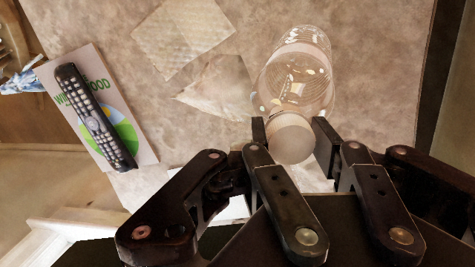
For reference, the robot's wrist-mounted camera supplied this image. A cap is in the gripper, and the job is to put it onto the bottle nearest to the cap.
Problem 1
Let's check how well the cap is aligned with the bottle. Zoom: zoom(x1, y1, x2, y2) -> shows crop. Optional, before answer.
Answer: zoom(240, 80, 340, 180)
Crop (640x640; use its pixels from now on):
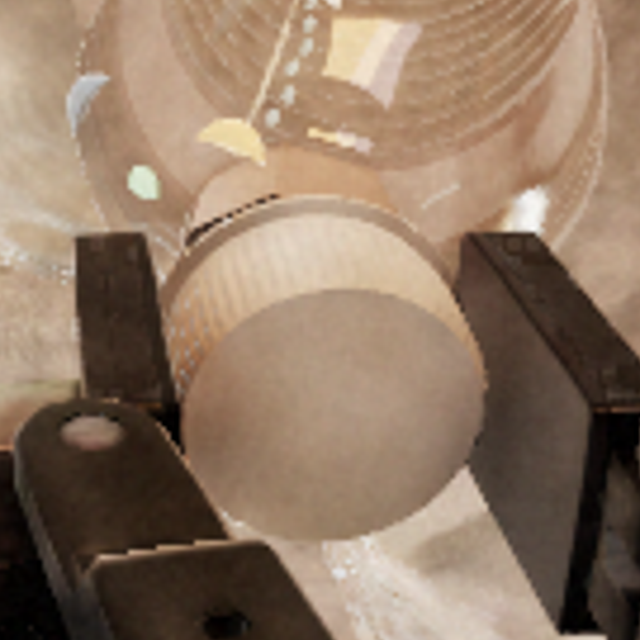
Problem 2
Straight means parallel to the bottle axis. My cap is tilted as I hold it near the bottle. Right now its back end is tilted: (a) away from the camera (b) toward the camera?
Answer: b
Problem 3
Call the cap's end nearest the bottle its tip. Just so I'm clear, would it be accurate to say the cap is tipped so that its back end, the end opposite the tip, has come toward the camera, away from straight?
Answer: Yes
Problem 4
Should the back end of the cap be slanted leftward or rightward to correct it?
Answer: It should be slanted leftward.
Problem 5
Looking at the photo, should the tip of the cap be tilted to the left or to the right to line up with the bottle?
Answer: To the right.
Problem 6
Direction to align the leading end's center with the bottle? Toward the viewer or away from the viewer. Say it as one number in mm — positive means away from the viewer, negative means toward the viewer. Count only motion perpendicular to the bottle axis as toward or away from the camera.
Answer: 0.8
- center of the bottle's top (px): (284, 303)
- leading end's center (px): (302, 337)
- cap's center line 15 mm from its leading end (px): (330, 417)
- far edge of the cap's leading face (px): (274, 469)
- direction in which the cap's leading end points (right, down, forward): [0.00, -0.48, 0.88]
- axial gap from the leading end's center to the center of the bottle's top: 7.0 mm
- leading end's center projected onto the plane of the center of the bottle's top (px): (310, 302)
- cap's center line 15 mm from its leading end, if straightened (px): (283, 422)
